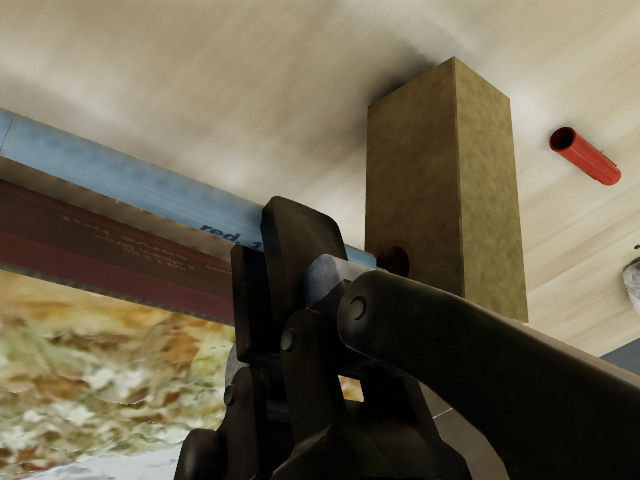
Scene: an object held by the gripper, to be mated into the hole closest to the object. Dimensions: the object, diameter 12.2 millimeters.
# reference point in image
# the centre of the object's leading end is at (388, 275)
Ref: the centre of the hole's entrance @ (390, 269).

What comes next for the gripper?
Tilt the object's tail end 3.4° down in the image and 4.1° toward the camera, pivoting on its leading end. Move the object 0.20 cm up in the image and 0.21 cm away from the camera. Then guide it straight in.
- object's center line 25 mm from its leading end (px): (326, 252)
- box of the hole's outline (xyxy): [373, 246, 409, 293]
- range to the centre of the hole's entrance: 15.9 cm
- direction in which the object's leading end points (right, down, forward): [0.79, 0.30, 0.53]
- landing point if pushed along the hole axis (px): (393, 276)
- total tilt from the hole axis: 5.3°
